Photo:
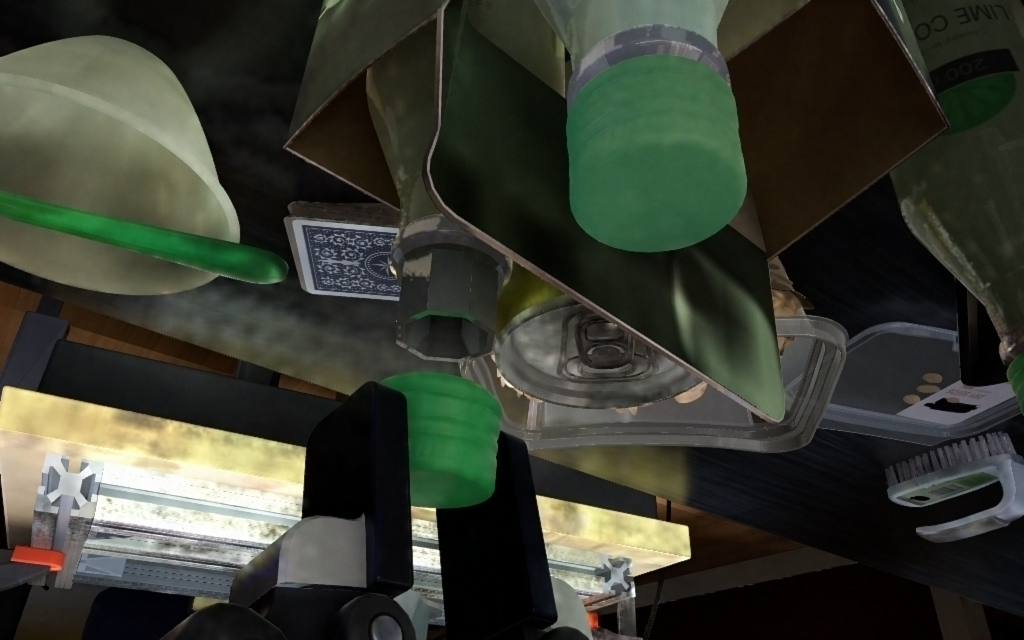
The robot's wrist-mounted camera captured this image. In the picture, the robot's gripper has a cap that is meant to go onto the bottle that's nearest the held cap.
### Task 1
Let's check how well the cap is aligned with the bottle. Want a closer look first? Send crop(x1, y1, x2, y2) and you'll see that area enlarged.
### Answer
crop(270, 260, 540, 530)
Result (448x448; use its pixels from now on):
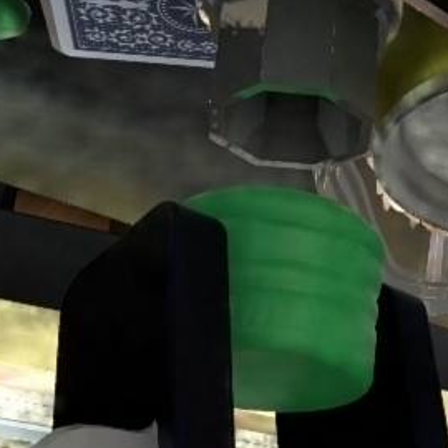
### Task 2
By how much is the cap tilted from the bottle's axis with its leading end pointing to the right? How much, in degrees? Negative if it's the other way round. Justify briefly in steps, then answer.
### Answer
Leading end at (274, 228)
10 mm back along its center line: (264, 311)
If it were straight, that would be at (267, 309)
The difference has a component of 3.0 px to the left
At about 9.02 px/mm, that's 3.0 / 9.02 = 0.3 mm
Its tail end leans asin(0.3 / 10) = 2° that way, so its leading end points to the right
Answer: 2
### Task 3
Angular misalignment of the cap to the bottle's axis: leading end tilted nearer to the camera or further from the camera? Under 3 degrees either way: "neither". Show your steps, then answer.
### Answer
Leading end at (274, 228)
10 mm back along its center line: (264, 311)
If it were straight, that would be at (267, 309)
The difference has a component of 1.4 px further from the camera
At about 3.43 px/mm, that's 1.4 / 3.43 = 0.4 mm
Its tail end leans asin(0.4 / 10) = 2° that way, so its leading end points nearer to the camera
Answer: neither
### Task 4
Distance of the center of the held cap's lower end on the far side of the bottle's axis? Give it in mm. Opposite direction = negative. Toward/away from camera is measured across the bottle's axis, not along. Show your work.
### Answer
Leading end at (274, 228), bottle at (290, 129)
Gap along the axis ≈ 12.1 mm
Pushed straight on, it lands at (282, 138)
Its miss has a component of 9.8 px further from the camera
Scale that way ≈ 4.18 px/mm
Offset = 9.8 / 4.18 = 2.3 mm
Answer: 2.3
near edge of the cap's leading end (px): (278, 181)
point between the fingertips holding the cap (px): (244, 296)
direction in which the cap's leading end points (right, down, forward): [0.07, -0.87, 0.50]
